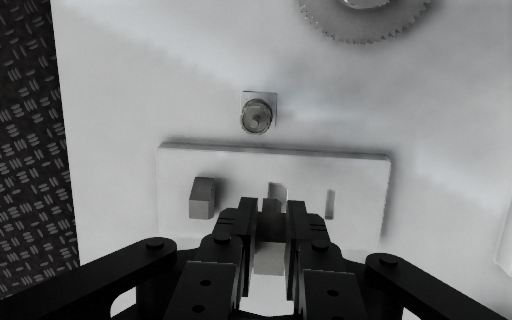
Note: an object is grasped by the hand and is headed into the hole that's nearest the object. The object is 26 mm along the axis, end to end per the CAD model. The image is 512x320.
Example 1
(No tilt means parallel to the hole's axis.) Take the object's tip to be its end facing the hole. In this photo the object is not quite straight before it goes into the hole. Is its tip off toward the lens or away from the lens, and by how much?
Toward the lens, 21°
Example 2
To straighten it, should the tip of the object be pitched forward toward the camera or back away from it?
The tip should be pitched back away from the camera.
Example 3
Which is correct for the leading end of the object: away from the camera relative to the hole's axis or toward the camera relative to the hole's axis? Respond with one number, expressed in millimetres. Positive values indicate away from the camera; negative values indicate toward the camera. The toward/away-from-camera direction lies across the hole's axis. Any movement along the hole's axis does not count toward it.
-5.3
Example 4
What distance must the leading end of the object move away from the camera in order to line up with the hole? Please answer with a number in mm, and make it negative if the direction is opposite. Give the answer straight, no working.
5.3
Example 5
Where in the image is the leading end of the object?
(271, 211)
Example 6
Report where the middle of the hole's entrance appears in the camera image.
(277, 200)
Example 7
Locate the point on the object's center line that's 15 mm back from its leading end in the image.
(270, 238)
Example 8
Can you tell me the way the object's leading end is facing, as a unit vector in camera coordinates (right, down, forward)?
[0.07, -0.63, 0.78]
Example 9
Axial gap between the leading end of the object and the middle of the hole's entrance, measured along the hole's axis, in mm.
25.4 mm
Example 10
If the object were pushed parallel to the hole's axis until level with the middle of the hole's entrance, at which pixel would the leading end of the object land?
(273, 190)
